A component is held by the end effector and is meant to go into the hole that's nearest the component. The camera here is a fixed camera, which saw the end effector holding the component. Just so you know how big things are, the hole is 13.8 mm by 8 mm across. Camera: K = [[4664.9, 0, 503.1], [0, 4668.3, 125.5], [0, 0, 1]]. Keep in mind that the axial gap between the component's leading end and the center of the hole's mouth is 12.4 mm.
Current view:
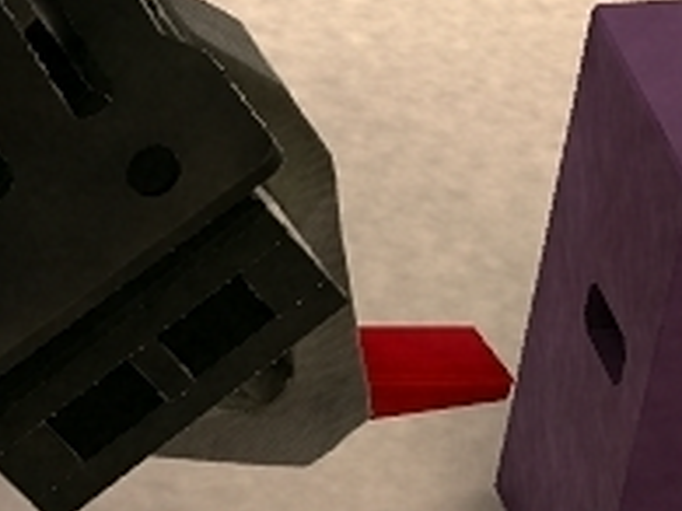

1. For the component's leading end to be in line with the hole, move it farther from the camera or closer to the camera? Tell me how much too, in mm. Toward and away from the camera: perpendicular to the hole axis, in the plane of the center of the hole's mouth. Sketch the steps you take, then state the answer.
Leading end at (494, 363), hole at (605, 334)
Gap along the axis ≈ 12.4 mm
Pushed straight in, it lands at (587, 354)
Its miss has a component of 19.5 px farther from the camera
Scale that way ≈ 2.8 px/mm
Offset = 19.5 / 2.8 = 7.0 mm
Answer: Closer, 7.0 mm

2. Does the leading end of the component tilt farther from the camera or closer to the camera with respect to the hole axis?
Farther

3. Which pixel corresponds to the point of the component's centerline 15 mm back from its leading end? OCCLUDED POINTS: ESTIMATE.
(394, 370)

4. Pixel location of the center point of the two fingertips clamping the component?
(288, 369)

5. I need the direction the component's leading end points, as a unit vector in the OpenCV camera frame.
[0.82, -0.03, 0.58]

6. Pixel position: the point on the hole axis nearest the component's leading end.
(511, 343)
